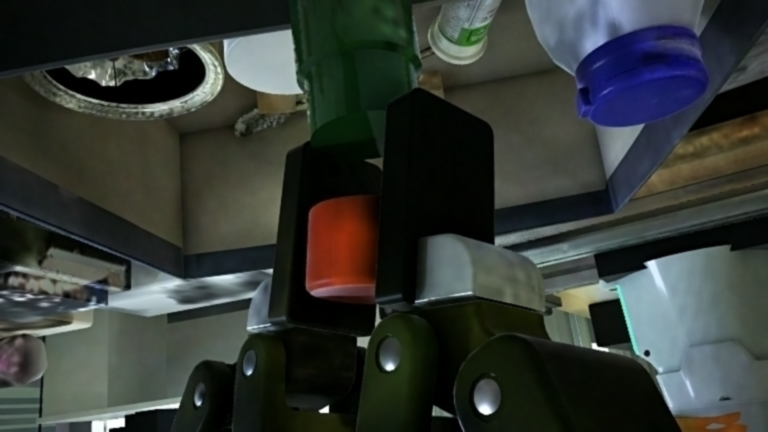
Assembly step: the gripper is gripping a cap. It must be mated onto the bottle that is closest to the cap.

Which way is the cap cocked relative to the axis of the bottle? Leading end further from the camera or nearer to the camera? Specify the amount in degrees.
2 degrees nearer

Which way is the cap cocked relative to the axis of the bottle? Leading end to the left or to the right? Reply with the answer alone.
Right

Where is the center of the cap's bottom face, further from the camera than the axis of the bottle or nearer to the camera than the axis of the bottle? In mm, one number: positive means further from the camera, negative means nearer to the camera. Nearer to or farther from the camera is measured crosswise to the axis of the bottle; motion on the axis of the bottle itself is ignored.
0
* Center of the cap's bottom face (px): [377, 215]
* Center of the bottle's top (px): [367, 137]
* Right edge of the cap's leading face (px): [446, 215]
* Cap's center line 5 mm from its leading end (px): [377, 240]
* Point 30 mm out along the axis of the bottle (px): [385, 286]
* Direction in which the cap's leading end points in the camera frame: [0.02, -0.96, 0.27]
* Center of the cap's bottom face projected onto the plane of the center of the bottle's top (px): [368, 136]
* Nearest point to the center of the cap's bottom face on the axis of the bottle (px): [377, 215]
